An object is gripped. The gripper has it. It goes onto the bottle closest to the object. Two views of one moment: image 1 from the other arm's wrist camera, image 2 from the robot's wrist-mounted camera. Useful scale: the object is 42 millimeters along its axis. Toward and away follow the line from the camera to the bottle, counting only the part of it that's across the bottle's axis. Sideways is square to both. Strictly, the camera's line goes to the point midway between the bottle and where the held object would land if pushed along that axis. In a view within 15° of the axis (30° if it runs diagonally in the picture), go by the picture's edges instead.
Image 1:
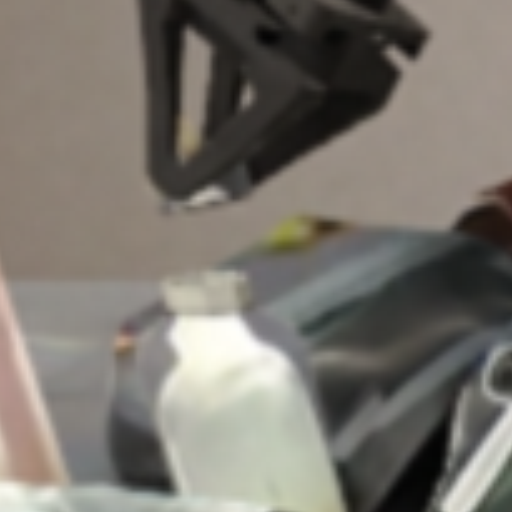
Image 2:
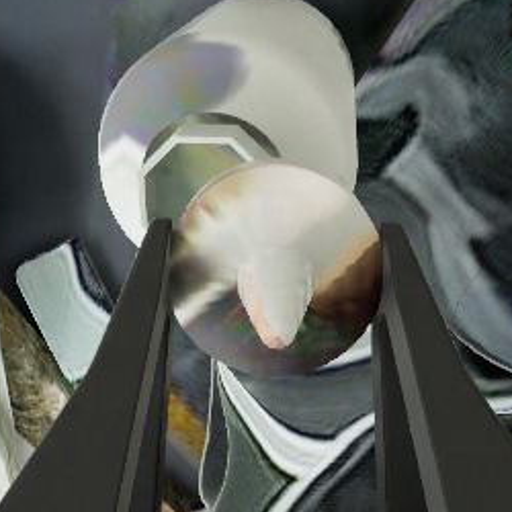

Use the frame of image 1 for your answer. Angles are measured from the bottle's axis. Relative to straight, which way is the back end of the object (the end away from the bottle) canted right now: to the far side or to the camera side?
Far side
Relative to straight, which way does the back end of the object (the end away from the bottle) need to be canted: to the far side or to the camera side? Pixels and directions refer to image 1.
Camera side
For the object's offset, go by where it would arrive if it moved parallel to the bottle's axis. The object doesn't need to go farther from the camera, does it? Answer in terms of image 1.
No, it doesn't.
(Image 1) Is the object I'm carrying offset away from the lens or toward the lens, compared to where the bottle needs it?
It's offset away from the lens.
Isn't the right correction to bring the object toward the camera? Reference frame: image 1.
Yes
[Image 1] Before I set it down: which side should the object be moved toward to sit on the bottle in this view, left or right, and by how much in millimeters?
Left, 8.1 millimeters
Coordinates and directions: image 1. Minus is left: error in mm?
8.1 mm
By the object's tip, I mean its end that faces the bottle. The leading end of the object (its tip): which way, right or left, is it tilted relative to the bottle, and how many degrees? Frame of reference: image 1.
Right, 7°
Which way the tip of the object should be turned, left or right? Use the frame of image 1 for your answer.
It should be turned to the left.
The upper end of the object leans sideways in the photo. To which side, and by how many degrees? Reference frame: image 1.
Left, 7°
